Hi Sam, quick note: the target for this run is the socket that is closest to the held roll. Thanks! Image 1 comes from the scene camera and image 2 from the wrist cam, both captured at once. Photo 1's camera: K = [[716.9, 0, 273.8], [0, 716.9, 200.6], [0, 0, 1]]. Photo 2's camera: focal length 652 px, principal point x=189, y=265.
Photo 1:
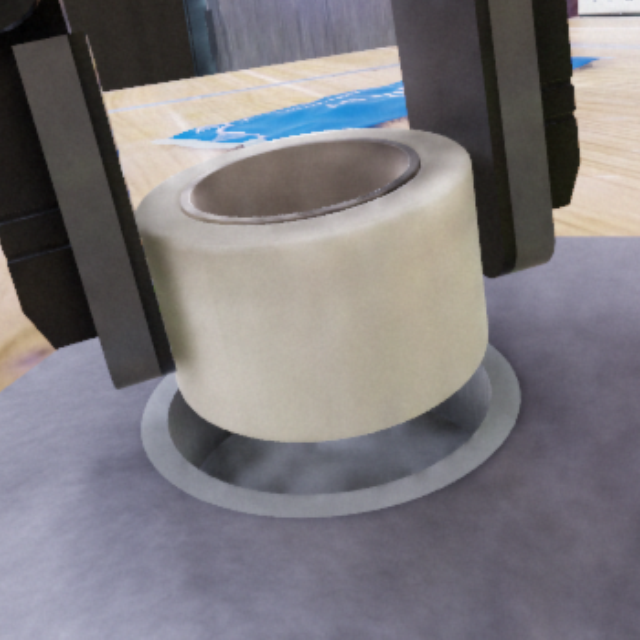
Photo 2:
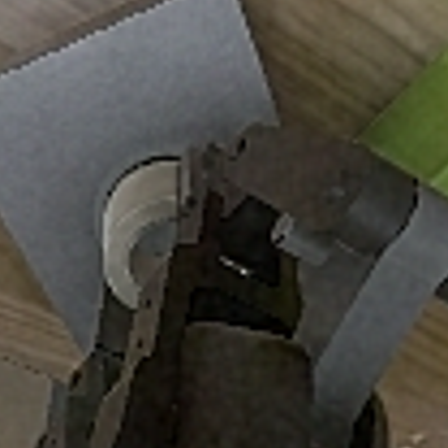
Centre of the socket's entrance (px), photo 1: x=325, y=388
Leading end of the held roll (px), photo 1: x=328, y=342
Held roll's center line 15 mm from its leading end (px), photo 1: x=309, y=236
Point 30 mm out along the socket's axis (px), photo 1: x=295, y=163
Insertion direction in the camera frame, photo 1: [0.14, 0.96, 0.26]
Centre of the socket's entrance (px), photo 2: x=170, y=217
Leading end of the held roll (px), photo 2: x=170, y=220
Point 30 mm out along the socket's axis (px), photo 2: x=175, y=265
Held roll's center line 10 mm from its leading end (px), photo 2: x=172, y=237
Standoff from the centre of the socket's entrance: 5.6 mm
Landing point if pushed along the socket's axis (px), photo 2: x=169, y=212
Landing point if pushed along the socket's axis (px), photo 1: x=333, y=381
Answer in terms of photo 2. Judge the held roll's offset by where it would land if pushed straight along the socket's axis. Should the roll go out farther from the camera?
Yes
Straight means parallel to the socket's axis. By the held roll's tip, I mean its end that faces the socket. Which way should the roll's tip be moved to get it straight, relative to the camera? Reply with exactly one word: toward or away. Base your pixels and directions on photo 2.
away
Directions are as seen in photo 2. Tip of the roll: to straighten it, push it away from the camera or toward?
Away
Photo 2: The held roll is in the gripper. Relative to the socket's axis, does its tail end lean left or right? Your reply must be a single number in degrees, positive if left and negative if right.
-0.4
